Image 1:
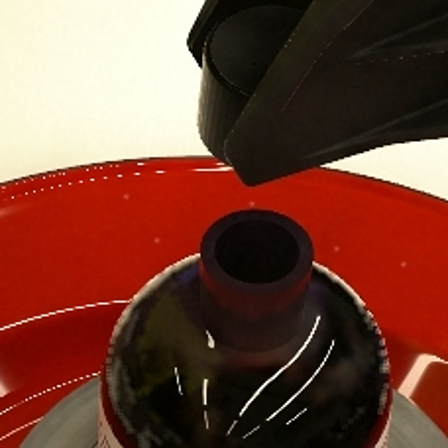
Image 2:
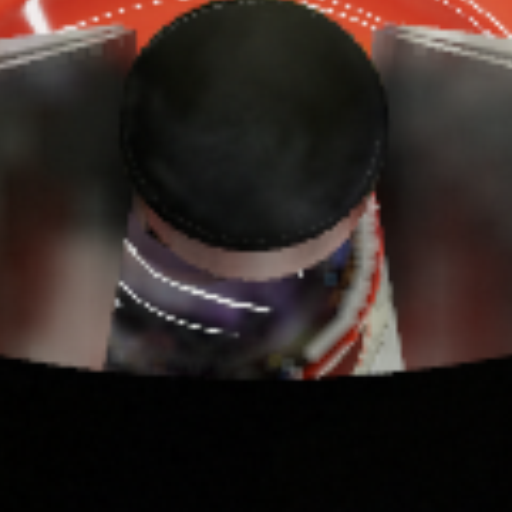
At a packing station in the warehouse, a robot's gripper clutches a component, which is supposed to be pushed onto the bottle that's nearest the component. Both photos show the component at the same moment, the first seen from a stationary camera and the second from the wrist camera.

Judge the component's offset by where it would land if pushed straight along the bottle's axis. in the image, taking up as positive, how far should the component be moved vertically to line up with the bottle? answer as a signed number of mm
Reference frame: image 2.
+2.9 mm

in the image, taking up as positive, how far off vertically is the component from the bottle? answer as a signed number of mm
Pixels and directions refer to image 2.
-2.9 mm

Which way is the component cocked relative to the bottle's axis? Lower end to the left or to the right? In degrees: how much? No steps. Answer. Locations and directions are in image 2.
0°
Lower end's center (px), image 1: (266, 126)
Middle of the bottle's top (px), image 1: (257, 251)
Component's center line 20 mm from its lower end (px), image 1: (273, 51)
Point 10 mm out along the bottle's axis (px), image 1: (259, 216)
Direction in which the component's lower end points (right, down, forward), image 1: [-0.09, 0.71, 0.70]
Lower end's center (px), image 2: (253, 164)
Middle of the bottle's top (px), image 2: (192, 192)
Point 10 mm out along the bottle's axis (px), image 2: (188, 174)
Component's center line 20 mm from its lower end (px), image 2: (254, 115)
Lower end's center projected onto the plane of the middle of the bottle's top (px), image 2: (253, 212)
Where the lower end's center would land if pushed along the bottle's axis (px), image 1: (260, 218)

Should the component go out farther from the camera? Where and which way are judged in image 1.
No

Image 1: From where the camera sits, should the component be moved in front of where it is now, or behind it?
in front
